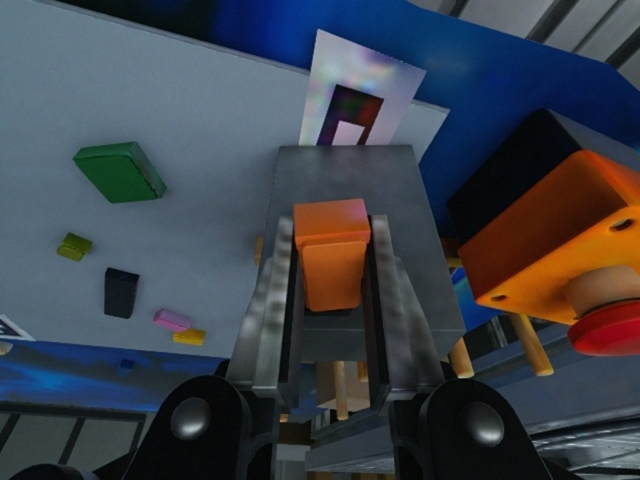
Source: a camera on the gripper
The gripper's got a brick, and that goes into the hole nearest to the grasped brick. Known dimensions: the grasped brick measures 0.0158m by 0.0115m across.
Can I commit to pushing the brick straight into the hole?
Not yet. Turn the brick 5.9° clockwise, as seen from its back end. Shift the brick 5.1 mm to the left and 9.8 mm away from the viewer. Then slide it straight in.

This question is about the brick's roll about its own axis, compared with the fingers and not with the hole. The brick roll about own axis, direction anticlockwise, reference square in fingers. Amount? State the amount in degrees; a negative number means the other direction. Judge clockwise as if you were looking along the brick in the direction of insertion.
6.1

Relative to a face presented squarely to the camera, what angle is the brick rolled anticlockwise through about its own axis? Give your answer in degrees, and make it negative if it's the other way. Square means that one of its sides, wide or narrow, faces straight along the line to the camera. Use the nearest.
5.3
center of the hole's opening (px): [316, 289]
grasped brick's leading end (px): [332, 293]
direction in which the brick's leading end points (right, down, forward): [0.04, 0.63, 0.78]
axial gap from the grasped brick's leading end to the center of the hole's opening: 13.7 mm
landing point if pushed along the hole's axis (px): [332, 314]
